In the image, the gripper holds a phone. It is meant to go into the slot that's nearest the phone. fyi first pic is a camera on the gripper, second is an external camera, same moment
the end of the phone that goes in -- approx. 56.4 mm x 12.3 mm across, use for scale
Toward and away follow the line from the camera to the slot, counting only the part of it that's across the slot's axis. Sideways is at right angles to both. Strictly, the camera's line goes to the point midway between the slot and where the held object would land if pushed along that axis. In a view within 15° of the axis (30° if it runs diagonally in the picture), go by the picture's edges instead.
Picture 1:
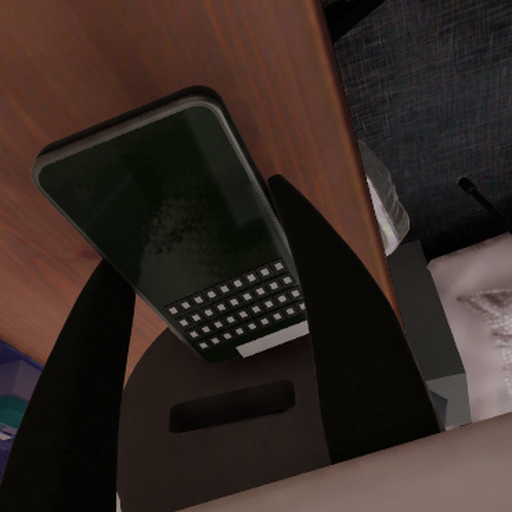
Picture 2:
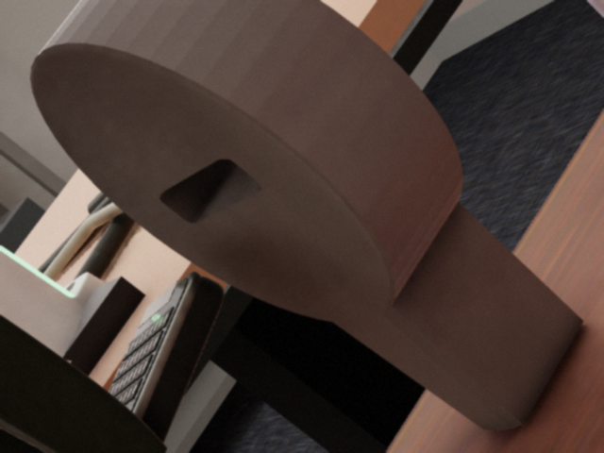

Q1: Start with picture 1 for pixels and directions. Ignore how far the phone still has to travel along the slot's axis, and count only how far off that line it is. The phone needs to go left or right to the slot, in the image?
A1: Left

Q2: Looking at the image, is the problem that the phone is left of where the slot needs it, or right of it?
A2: It's right of it.

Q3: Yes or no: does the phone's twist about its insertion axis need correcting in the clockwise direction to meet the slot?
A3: Yes

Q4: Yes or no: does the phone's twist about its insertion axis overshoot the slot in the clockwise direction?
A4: No

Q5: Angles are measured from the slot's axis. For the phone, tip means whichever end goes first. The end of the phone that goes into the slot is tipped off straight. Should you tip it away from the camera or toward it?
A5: away
